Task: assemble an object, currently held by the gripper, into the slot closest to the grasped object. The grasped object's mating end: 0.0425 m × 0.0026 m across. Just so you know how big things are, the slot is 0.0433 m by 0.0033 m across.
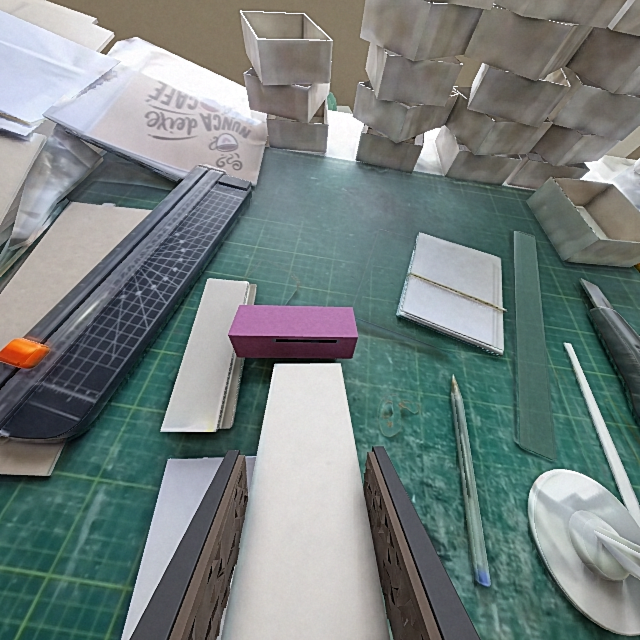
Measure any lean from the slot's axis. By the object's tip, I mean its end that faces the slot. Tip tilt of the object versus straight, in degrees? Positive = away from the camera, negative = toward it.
+14°
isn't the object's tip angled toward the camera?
no
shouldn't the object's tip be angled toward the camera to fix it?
yes
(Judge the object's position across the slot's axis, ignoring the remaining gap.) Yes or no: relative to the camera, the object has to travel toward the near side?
Yes
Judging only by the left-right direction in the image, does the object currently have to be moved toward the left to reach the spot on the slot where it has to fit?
Yes
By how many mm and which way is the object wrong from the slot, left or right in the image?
1.6 mm right
